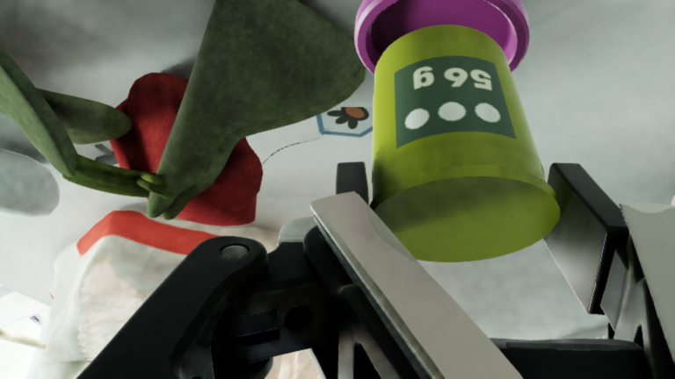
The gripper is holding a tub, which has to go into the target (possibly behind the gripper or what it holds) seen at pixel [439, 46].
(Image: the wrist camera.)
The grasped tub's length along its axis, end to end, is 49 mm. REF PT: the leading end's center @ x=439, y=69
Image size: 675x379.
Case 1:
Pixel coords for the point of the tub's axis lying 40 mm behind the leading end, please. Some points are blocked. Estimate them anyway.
x=451, y=192
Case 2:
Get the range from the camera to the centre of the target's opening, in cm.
19.6 cm
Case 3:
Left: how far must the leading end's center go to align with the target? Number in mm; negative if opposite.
0.2
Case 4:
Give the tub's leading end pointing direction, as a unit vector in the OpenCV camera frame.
[0.00, -0.87, 0.50]
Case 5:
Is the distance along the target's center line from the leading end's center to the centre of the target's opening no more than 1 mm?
no
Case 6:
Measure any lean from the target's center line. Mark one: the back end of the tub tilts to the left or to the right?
right
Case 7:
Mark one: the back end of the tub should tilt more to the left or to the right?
left
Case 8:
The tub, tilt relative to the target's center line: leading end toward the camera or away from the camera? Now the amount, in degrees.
away, 1°
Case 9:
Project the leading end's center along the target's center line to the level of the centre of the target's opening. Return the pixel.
x=440, y=46
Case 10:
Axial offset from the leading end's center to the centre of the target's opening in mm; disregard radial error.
8.3 mm
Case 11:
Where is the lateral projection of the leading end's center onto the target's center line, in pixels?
x=438, y=69
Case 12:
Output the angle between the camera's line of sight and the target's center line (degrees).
49°
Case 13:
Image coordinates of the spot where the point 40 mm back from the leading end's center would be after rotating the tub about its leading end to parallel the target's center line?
x=433, y=193
